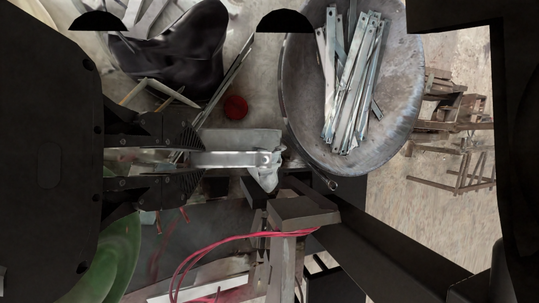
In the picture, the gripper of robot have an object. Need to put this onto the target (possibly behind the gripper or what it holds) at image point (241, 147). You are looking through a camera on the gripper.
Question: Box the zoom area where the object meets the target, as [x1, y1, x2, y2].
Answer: [120, 60, 320, 260]
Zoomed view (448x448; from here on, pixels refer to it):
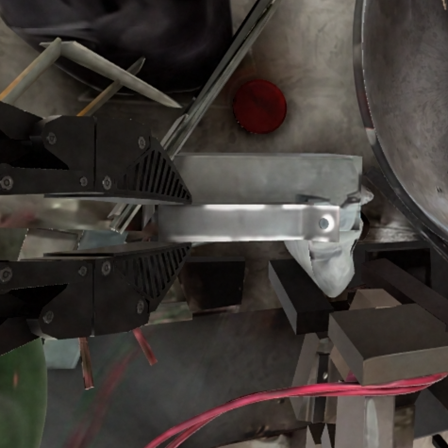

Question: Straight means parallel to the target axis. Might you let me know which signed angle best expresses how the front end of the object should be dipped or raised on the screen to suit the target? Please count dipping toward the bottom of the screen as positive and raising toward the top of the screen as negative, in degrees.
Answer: -6°

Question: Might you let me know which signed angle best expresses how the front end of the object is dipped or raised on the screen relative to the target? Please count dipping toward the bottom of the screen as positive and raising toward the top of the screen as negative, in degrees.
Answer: +6°

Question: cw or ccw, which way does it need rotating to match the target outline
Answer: ccw

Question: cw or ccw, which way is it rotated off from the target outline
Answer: cw

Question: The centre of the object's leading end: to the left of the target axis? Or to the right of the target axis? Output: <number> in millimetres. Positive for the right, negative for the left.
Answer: -21.1

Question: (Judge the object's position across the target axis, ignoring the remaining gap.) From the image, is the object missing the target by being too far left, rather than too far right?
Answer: Yes

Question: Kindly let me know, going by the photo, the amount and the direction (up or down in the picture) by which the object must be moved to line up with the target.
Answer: Up, 10.7 mm

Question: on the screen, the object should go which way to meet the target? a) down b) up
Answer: b

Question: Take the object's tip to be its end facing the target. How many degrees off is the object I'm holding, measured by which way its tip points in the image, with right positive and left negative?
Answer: -3°

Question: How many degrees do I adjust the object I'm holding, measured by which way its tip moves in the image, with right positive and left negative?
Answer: 3°

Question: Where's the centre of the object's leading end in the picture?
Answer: [243, 216]

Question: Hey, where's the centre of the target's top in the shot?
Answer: [273, 196]

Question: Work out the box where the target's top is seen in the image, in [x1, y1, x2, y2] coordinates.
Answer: [169, 154, 362, 240]

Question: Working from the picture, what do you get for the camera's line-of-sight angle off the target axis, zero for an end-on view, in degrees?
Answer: 12 deg

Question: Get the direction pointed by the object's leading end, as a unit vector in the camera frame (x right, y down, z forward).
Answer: [-0.35, -0.04, 0.94]

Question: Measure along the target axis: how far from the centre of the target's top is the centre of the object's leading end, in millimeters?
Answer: Can't tell exactly from nearly end-on: about 0 to 17 mm. A look from the side would settle it.

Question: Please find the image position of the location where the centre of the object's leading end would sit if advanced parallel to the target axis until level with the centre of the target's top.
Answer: [241, 213]

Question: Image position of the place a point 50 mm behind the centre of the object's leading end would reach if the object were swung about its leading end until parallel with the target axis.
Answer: [252, 232]
